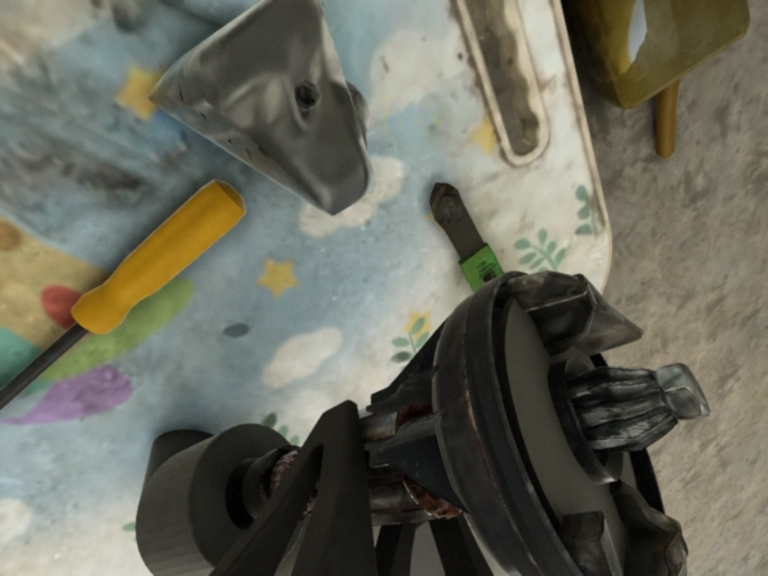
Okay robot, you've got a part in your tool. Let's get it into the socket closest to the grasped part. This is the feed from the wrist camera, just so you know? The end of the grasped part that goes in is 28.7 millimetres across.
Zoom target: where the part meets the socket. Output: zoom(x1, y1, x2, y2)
zoom(190, 196, 570, 576)
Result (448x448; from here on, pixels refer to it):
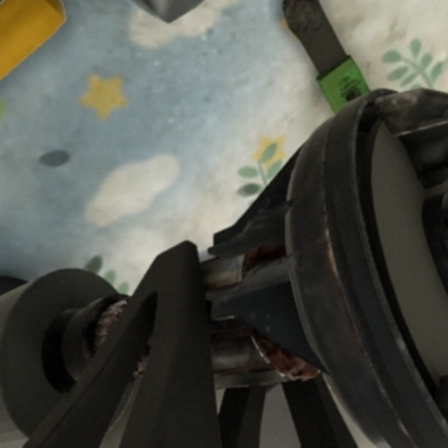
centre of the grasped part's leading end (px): (94, 344)
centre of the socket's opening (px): (77, 350)
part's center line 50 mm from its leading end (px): (180, 324)
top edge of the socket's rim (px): (70, 309)
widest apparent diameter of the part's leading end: 81 px
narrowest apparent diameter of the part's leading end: 65 px
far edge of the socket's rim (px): (108, 340)
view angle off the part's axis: 30°
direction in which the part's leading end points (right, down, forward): [-0.69, 0.42, 0.60]
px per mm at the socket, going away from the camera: 2.3
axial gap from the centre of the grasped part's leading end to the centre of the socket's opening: 10.1 mm
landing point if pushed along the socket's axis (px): (77, 349)
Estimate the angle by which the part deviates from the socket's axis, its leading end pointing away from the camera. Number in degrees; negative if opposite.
9
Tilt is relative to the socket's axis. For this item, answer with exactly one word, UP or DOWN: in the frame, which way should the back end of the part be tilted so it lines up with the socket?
UP
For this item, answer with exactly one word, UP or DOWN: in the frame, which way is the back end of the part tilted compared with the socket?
DOWN
